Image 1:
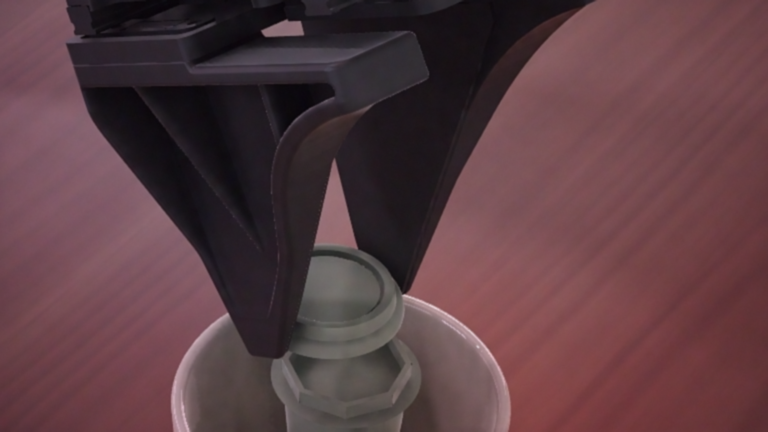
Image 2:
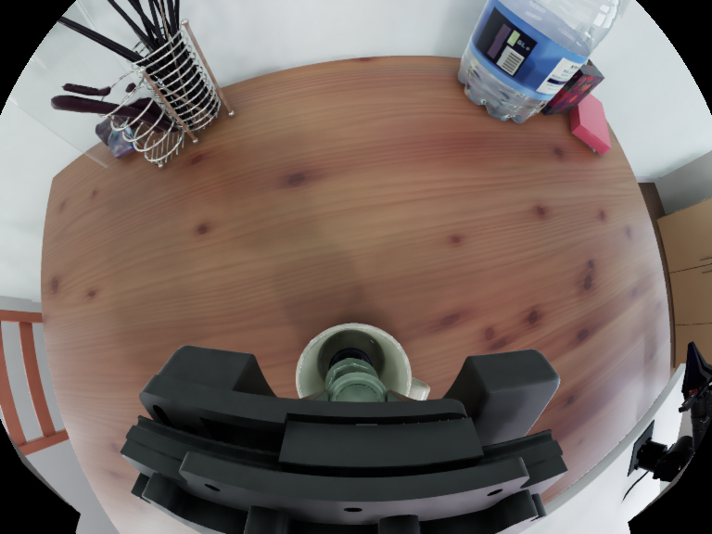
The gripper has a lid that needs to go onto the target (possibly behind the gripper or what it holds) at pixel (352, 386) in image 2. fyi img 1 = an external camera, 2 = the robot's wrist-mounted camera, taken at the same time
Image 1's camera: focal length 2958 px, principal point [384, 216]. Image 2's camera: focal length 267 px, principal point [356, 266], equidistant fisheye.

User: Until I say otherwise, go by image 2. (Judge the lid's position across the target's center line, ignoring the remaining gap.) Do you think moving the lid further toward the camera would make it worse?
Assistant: No

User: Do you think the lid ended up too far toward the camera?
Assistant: No

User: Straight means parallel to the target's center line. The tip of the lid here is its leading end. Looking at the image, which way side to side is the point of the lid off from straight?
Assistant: Right

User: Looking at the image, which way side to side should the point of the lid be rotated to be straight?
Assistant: Left

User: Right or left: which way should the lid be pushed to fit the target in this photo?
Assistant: It should be pushed to the left.

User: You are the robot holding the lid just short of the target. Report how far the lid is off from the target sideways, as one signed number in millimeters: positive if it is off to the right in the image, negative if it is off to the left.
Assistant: +1.8 mm
